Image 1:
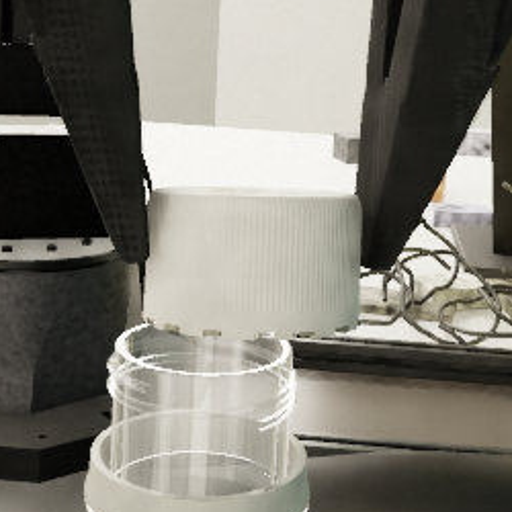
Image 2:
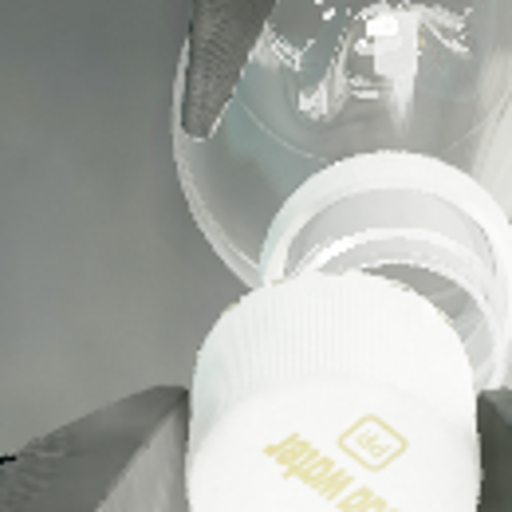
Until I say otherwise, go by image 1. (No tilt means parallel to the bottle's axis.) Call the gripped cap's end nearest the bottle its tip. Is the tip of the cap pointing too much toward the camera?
Yes

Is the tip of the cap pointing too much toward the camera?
Yes

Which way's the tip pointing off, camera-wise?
Toward the camera.

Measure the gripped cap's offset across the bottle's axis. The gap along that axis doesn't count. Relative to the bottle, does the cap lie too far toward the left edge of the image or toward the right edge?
It lies too far toward the right edge.

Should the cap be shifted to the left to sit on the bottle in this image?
Yes

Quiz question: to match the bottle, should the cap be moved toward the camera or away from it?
Toward it

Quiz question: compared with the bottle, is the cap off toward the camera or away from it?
Away from it
